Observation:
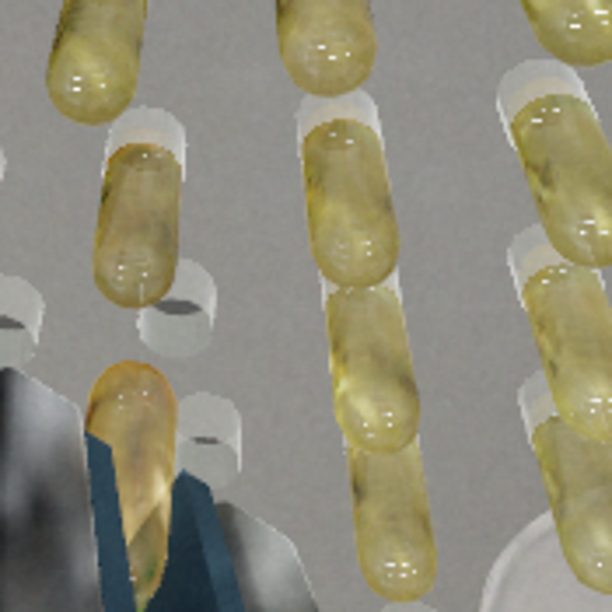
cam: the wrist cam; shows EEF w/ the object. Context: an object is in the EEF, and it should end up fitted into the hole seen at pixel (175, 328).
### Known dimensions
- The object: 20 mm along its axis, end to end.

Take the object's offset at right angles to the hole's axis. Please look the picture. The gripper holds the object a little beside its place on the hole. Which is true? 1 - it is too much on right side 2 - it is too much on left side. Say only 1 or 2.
2

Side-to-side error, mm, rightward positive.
-2.8 mm

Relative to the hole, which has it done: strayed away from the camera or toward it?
toward
